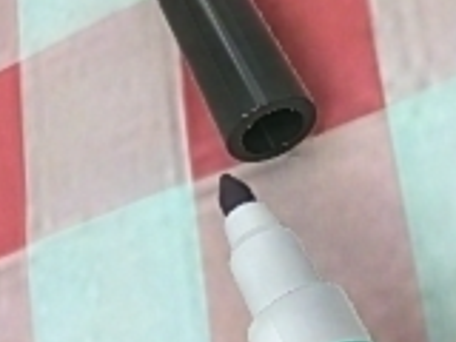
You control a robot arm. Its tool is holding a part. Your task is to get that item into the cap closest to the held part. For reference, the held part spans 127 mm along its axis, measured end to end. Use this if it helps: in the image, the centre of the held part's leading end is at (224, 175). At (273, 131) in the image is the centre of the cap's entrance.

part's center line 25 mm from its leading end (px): (292, 308)
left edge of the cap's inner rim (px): (243, 146)
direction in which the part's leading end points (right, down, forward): [-0.43, -0.72, 0.54]
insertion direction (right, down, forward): [-0.42, -0.77, 0.48]

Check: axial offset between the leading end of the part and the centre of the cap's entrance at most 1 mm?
no
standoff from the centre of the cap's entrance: 12 mm
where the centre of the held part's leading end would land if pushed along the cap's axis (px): (195, 118)
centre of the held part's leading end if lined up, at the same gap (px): (301, 185)
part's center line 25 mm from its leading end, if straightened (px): (292, 314)

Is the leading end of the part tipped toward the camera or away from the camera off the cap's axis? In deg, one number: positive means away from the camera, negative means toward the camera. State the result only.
4.1

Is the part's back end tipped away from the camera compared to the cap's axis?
no

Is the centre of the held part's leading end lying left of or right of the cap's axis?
left

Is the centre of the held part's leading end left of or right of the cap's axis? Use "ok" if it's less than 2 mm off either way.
left

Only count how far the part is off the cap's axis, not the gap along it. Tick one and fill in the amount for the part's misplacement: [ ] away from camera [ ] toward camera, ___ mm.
Toward camera, 14 mm

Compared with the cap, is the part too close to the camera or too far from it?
Too close
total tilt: 4.2°
